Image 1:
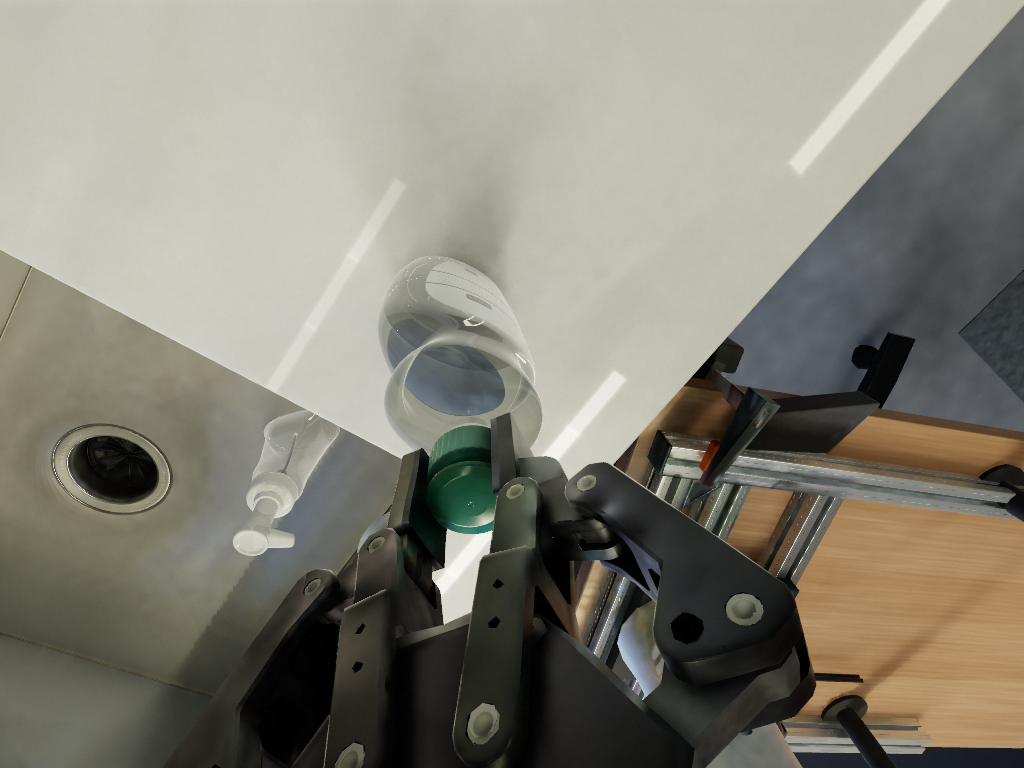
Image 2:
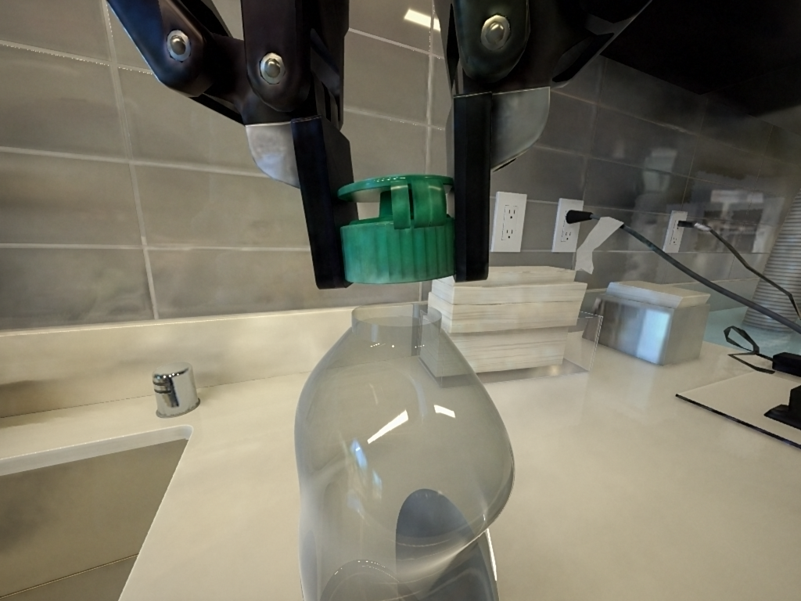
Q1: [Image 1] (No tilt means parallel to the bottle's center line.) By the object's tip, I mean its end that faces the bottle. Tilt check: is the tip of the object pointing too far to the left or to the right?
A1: right
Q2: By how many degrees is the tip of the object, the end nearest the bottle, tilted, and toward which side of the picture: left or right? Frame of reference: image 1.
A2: 5° to the right
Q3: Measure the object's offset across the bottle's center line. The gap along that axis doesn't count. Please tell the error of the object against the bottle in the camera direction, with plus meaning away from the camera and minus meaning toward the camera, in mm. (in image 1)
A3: -2.0 mm
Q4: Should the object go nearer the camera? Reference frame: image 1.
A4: No
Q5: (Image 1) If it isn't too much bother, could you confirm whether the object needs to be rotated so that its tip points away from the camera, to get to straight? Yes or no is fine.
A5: Yes
